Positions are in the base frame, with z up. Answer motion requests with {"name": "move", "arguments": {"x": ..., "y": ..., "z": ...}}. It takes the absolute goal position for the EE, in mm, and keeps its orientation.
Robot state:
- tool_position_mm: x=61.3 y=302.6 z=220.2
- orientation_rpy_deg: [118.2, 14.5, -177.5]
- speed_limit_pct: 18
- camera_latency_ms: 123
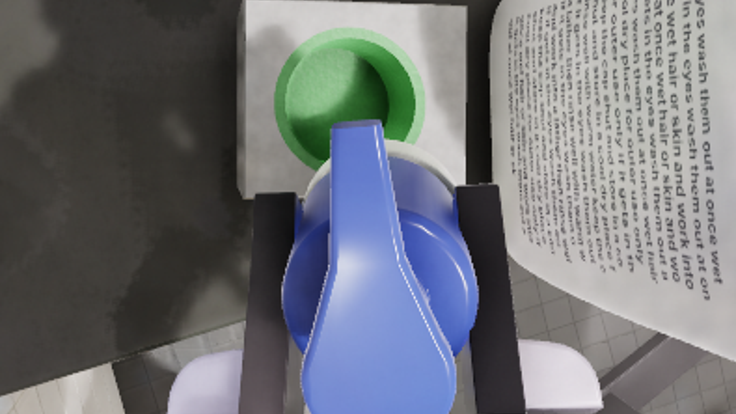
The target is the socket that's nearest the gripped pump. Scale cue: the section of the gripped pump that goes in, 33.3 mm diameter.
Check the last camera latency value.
123 ms

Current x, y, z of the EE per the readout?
x=61.3 y=302.6 z=220.2
